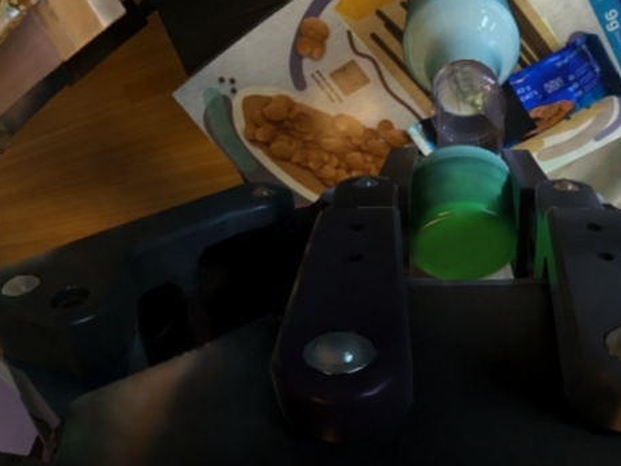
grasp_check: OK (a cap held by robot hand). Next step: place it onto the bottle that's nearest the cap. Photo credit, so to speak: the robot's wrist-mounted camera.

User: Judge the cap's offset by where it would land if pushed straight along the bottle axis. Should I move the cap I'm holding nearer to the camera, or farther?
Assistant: I should move it farther.

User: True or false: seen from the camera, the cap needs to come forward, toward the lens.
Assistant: False

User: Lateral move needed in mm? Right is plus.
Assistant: 3.3 mm

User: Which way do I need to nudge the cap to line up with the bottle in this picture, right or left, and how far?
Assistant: Right, 3.3 mm

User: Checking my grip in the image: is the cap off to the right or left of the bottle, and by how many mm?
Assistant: Left, 3.3 mm

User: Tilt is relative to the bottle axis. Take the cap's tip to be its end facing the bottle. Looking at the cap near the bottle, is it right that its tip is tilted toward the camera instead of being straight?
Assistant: Yes
